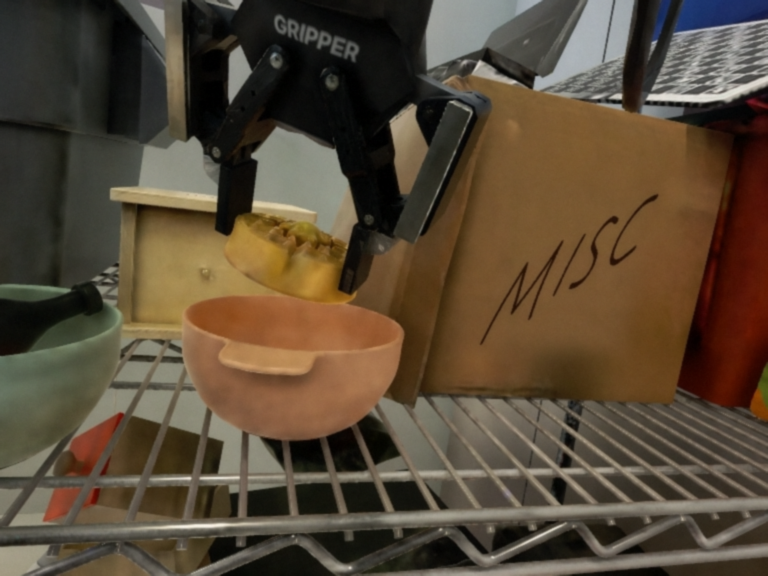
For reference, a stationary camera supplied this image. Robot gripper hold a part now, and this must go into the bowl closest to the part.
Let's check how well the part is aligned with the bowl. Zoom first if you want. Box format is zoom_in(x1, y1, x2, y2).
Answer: zoom_in(60, 80, 440, 460)
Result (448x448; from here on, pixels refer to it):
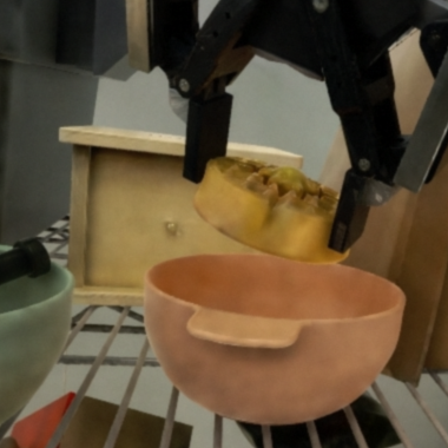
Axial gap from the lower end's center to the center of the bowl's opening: 24 mm
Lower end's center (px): [271, 229]
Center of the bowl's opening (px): [280, 280]
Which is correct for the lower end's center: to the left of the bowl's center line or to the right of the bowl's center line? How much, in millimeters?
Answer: 6 mm left
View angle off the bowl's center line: 76°
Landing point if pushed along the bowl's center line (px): [267, 279]
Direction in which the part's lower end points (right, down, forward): [-0.37, 0.89, 0.26]
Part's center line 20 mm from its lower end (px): [286, 190]
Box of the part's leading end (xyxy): [192, 197, 345, 266]
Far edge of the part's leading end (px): [277, 209]
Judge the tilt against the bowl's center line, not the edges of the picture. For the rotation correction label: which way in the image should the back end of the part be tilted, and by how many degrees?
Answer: Left, 13°
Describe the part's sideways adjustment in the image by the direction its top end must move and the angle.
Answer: Left, 13°
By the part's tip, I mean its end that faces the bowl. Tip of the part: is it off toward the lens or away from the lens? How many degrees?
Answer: Away from the lens, 9°
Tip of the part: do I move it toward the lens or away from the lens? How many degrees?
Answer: Toward the lens, 9°
